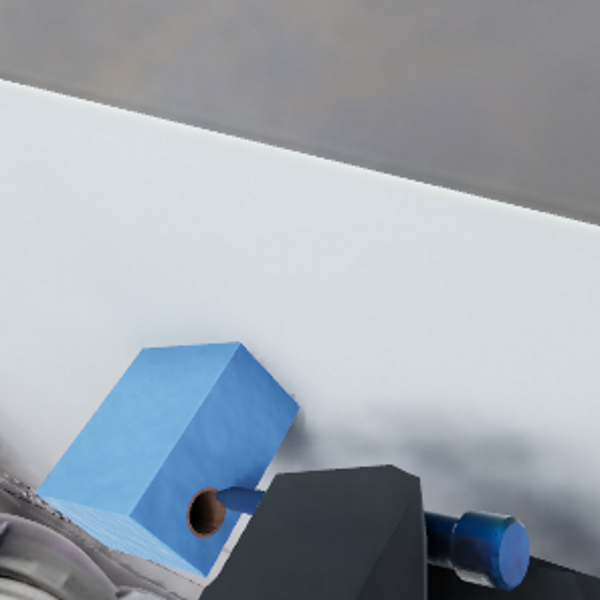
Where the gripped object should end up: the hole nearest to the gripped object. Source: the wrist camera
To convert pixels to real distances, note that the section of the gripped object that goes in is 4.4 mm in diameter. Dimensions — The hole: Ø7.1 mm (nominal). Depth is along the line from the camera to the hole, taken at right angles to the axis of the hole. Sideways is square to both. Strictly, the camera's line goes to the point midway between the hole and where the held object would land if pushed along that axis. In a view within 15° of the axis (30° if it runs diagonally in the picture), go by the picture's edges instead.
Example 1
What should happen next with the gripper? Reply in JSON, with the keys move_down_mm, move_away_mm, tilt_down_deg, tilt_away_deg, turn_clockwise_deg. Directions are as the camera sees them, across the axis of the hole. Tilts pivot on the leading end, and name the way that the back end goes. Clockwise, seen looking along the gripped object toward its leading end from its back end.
{"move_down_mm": 3.1, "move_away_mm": -1.5, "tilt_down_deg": -1, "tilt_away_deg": 0, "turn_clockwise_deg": 0}
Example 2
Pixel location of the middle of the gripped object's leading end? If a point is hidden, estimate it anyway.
(219, 495)
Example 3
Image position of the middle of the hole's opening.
(206, 512)
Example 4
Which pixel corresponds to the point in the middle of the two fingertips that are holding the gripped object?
(368, 499)
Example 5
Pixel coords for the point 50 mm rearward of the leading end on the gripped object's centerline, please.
(470, 545)
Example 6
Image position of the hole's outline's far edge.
(223, 515)
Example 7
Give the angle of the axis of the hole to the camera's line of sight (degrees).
38 degrees
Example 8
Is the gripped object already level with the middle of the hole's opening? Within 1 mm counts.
yes
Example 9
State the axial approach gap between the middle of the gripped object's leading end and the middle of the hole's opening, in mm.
0.4 mm
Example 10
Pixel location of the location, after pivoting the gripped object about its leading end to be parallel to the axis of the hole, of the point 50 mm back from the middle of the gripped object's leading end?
(470, 539)
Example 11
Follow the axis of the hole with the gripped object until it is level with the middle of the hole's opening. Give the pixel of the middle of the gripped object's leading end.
(217, 495)
